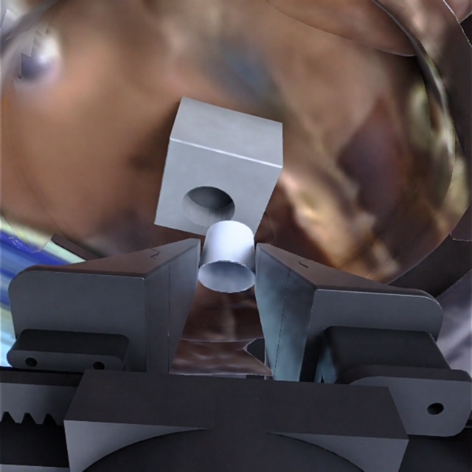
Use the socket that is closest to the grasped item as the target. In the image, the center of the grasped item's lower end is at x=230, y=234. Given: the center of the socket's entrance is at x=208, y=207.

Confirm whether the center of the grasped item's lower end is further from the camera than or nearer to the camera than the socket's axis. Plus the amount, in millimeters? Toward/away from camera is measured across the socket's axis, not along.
Further, 0.7 mm

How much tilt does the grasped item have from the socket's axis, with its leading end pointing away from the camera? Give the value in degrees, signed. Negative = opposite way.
-8

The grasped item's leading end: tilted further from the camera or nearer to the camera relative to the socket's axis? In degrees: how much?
Nearer, 8 degrees

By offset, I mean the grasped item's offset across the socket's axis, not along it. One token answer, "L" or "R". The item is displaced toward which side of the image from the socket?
R

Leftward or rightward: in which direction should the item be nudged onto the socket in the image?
Leftward

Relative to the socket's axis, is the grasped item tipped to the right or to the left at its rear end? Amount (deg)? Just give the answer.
Right, 1 degree

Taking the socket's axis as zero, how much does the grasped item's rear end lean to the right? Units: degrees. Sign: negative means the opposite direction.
1
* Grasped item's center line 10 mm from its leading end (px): x=228, y=255
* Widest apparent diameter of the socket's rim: 54 px
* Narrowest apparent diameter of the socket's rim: 40 px
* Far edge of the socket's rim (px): x=206, y=226
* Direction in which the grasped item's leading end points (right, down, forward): [0.06, -0.79, 0.61]
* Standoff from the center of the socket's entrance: 13.3 mm
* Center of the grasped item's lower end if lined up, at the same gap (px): x=204, y=230
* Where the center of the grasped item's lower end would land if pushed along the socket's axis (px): x=232, y=212
